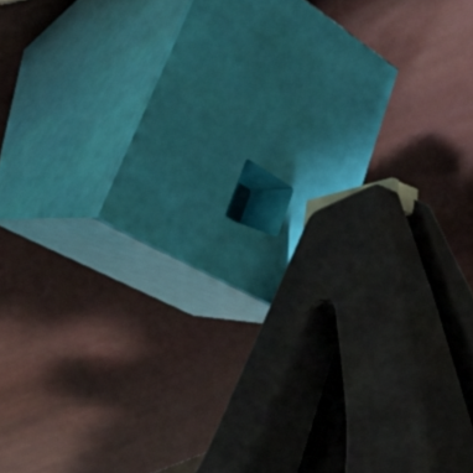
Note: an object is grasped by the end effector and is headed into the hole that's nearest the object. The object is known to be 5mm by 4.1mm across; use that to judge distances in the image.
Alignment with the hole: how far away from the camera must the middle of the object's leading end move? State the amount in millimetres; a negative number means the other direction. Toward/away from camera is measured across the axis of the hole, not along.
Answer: -3.5

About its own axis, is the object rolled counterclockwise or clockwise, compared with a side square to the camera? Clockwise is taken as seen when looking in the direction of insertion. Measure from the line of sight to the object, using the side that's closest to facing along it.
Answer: clockwise

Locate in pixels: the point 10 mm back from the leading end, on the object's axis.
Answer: [365, 207]

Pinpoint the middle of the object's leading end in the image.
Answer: [317, 219]

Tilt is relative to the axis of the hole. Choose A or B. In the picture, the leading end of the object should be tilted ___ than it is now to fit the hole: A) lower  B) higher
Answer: B

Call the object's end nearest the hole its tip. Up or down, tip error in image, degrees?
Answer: Down 8.3°

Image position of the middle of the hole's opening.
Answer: [261, 200]

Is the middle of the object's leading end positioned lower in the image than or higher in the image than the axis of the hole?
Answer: lower

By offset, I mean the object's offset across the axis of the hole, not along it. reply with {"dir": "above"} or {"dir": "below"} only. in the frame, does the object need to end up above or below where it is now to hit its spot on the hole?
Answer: {"dir": "above"}

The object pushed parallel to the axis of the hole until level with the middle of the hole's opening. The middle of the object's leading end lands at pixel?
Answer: [280, 219]

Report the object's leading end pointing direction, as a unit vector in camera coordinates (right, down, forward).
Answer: [-0.67, 0.30, 0.68]

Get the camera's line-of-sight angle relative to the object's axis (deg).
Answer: 40.4

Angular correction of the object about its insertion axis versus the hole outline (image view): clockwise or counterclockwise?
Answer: clockwise

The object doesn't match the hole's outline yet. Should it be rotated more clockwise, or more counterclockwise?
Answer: It should be rotated more clockwise.

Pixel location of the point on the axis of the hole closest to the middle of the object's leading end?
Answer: [298, 199]
